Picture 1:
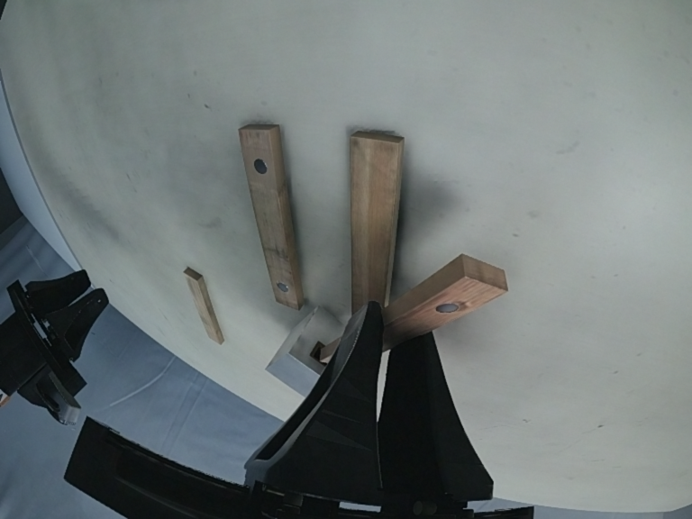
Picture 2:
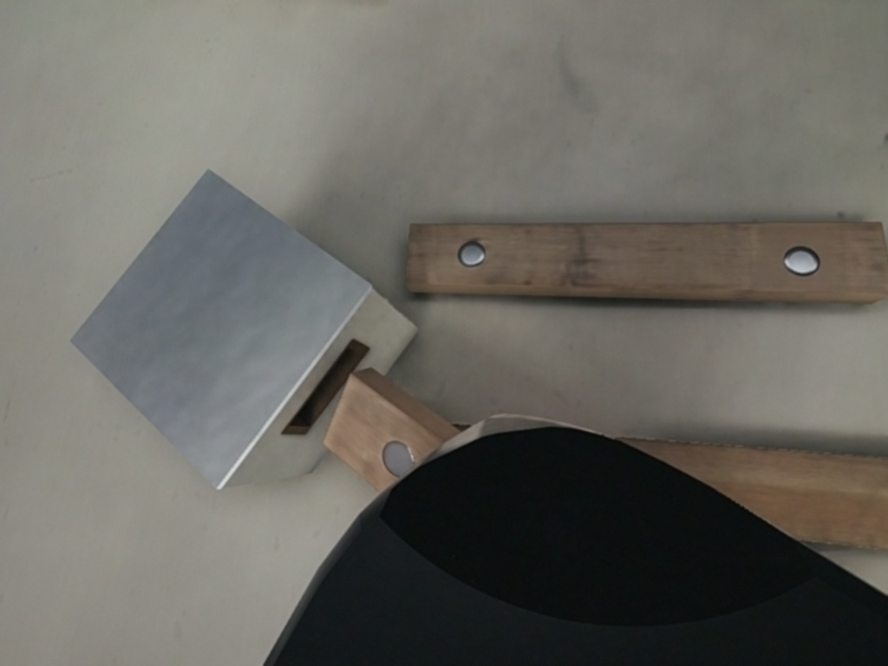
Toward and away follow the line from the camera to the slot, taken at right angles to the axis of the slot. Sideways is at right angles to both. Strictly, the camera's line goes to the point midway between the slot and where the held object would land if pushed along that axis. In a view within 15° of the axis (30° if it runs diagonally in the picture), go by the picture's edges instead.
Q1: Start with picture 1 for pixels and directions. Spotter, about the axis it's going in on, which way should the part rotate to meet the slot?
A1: Clockwise

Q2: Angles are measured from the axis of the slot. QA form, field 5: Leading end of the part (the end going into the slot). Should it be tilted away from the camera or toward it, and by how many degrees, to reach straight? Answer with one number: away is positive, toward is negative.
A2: -5°
